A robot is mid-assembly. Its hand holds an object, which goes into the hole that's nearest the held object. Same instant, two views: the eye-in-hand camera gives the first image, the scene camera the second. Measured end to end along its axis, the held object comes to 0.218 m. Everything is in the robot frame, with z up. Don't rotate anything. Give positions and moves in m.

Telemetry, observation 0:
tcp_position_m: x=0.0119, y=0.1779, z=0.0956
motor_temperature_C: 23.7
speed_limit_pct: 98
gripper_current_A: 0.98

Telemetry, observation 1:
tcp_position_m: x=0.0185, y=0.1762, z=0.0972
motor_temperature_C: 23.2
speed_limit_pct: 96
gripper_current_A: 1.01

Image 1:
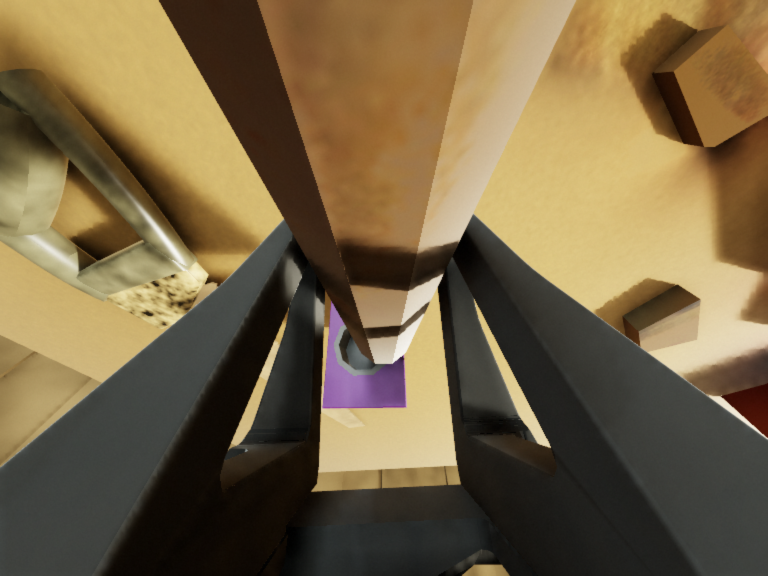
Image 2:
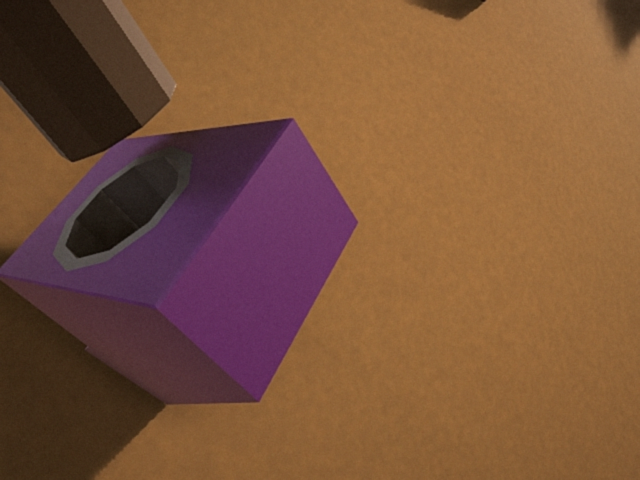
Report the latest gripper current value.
1.01 A

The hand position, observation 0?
x=0.0119, y=0.1779, z=0.0956
